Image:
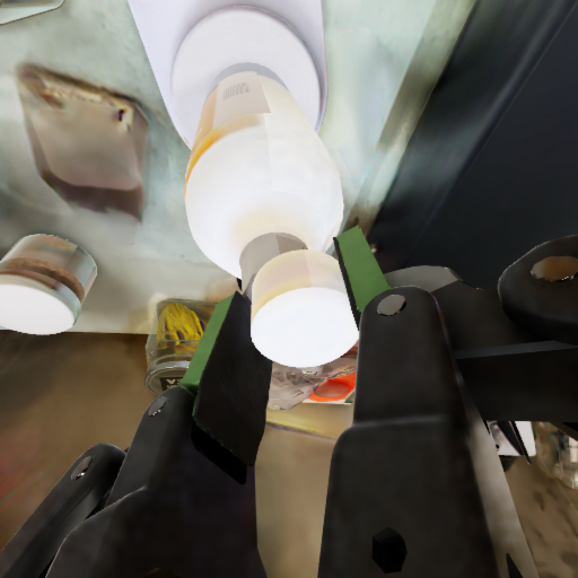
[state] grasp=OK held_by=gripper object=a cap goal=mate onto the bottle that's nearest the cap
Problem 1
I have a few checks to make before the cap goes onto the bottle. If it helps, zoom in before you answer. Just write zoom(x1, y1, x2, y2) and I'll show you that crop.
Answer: zoom(180, 190, 380, 390)
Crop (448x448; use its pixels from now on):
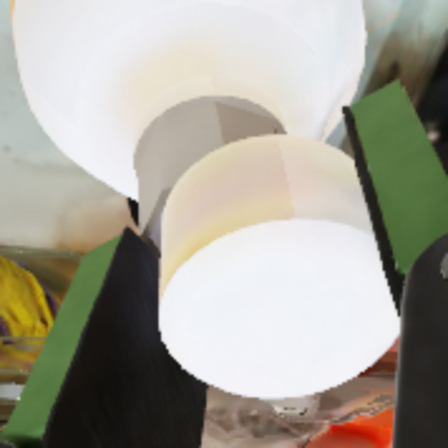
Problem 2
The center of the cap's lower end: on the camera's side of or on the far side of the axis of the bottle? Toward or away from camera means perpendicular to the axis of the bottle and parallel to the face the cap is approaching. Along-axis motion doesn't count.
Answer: camera's side
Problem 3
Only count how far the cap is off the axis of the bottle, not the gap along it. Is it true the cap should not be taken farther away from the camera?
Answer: No
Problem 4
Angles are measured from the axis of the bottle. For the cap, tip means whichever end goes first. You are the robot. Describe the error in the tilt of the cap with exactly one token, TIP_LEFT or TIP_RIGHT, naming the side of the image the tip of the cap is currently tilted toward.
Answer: TIP_RIGHT
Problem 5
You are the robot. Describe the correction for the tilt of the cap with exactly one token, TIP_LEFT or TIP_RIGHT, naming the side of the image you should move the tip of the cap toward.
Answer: TIP_LEFT
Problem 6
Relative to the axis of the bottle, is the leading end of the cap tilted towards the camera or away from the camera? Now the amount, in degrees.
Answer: away, 6°
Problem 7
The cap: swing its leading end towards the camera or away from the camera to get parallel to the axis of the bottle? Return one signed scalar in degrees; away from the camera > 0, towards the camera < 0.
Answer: -6
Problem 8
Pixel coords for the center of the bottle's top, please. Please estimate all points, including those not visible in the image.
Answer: (224, 231)
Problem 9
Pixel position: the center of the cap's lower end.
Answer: (270, 227)
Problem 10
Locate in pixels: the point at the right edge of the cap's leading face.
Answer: (377, 210)
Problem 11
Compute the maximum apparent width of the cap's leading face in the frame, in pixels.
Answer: 217 px
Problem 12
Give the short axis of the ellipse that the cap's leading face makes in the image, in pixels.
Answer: 166 px
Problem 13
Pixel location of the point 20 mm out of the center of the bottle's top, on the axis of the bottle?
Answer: (240, 331)
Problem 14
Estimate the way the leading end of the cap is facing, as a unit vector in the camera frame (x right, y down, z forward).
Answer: [-0.08, -0.63, 0.77]
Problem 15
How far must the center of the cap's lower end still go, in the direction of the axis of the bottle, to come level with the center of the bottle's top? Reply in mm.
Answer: 5.8 mm
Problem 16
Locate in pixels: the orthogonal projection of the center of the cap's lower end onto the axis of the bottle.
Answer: (228, 257)
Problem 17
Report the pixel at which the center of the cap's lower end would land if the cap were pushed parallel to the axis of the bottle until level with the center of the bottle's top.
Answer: (264, 201)
